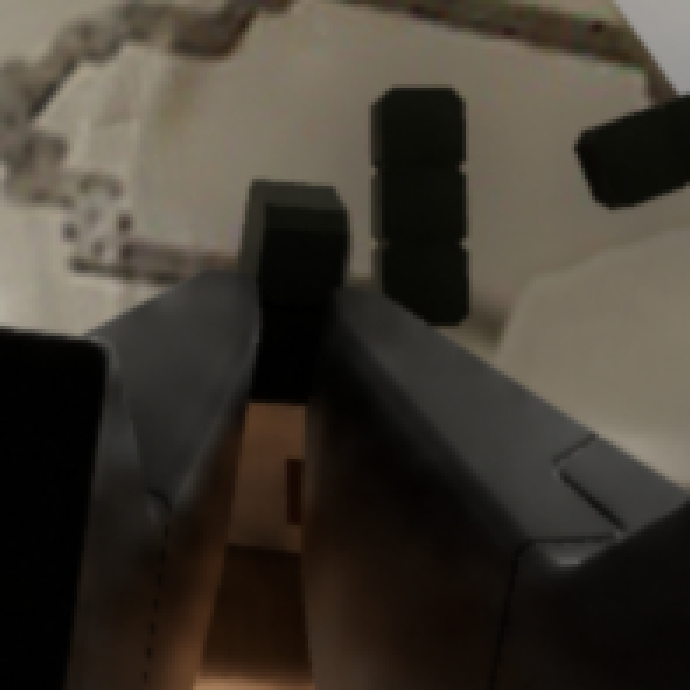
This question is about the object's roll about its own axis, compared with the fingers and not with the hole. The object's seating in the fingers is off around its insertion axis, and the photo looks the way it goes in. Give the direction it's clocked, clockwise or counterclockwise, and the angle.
counterclockwise, 8°
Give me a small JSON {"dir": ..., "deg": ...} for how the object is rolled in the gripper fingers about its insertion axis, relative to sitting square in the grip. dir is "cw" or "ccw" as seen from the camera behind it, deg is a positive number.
{"dir": "ccw", "deg": 8}
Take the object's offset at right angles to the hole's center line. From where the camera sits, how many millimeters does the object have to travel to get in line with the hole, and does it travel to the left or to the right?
6.8 mm, to the right
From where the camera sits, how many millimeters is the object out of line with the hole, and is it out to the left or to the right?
6.8 mm, to the left
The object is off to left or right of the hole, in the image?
Left
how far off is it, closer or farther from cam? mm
farther, 1.6 mm
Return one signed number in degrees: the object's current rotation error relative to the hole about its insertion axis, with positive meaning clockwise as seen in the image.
-9
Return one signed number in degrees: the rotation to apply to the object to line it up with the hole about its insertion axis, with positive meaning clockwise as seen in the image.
9
